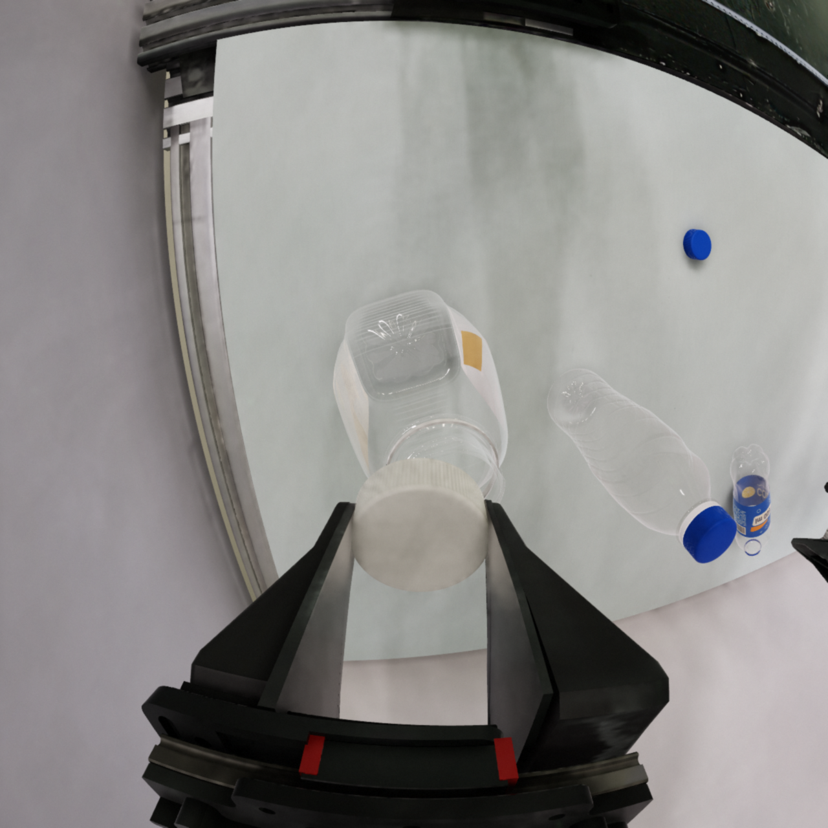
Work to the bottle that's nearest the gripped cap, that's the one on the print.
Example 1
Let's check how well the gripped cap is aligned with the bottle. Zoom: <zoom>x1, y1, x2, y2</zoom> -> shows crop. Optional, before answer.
<zoom>270, 290, 600, 620</zoom>
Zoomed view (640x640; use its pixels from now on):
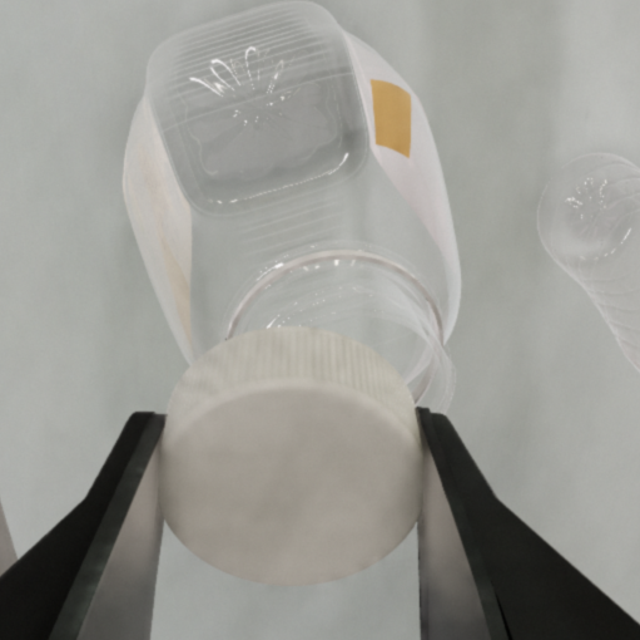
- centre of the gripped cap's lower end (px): (291, 436)
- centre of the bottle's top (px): (350, 402)
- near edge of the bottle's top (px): (330, 312)
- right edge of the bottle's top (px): (453, 375)
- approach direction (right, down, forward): [-0.10, -0.40, 0.91]
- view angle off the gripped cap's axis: 37°
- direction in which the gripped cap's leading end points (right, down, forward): [0.02, -0.38, 0.92]
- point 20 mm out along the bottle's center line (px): (373, 476)
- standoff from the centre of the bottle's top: 5.7 mm
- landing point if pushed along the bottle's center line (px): (287, 416)
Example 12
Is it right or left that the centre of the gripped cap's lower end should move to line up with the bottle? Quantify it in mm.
right, 11.2 mm
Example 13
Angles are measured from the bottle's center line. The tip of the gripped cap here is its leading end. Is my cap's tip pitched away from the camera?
Yes.
